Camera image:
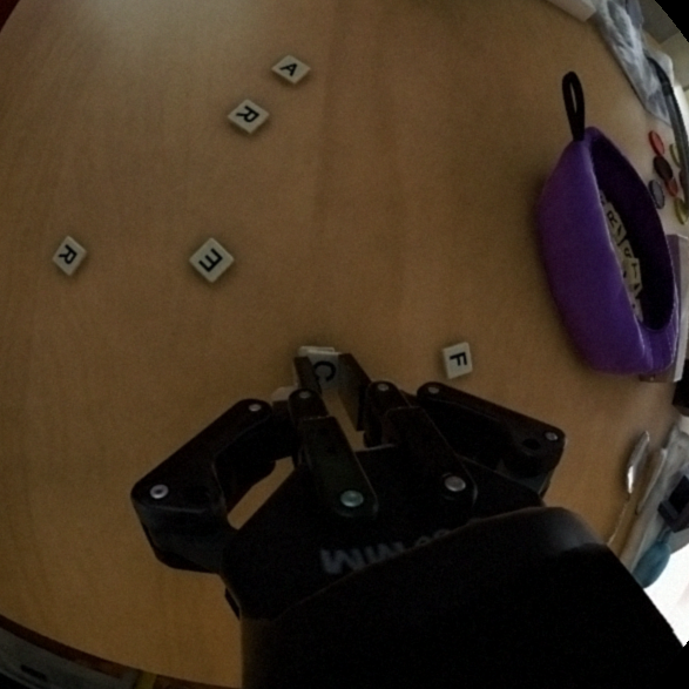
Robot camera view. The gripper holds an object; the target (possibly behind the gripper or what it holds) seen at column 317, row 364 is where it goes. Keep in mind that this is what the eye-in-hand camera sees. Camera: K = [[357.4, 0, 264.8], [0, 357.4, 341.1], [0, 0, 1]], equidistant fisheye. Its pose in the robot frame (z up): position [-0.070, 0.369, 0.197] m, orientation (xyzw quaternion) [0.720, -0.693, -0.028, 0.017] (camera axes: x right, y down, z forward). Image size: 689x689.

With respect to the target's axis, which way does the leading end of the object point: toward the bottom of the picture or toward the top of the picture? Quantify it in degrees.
Can't tell exactly from this view: somewhere between 36.0° up and 0.0°. A closer look or another angle would help.
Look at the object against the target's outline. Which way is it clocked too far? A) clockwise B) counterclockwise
A
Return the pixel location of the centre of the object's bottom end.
(322, 369)
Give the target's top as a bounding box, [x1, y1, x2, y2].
[298, 346, 335, 382]
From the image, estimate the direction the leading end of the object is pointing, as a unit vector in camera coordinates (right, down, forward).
[-0.04, -0.25, 0.97]
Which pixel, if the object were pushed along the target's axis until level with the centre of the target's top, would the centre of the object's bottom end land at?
(317, 364)
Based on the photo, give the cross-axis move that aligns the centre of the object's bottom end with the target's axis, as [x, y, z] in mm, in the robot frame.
[-0.2, 0.2, 0.0]
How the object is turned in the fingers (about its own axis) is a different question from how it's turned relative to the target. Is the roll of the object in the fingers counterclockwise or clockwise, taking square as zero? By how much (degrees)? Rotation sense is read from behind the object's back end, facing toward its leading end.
10.6° clockwise
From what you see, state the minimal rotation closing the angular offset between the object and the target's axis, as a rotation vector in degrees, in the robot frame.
[-4, 11, 0]
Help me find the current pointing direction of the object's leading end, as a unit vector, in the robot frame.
[0.18, 0.07, -0.98]
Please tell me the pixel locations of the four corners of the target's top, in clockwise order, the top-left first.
(300, 346), (335, 347), (333, 382), (298, 381)
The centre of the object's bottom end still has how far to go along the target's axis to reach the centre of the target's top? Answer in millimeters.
Hard to tell when looking along the axis: probably 3 to 24 mm. A look from the side would help.
